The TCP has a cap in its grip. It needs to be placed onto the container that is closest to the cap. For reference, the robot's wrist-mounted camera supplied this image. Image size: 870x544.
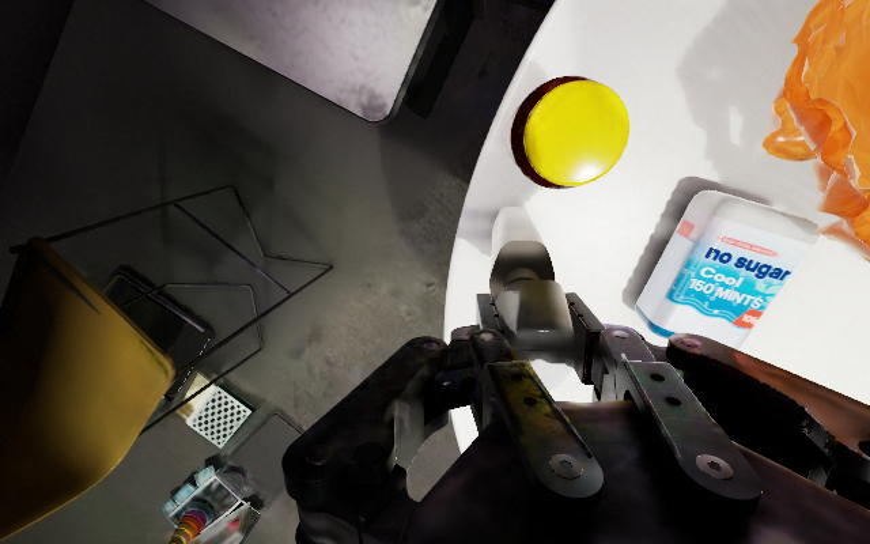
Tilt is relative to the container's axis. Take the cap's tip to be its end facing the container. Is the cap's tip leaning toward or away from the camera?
It's leaning toward the camera.
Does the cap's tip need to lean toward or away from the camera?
It needs to lean away from the camera.
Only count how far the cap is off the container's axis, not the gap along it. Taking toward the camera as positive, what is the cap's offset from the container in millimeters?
-2 mm
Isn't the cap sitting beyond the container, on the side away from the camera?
Yes
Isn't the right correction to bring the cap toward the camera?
Yes
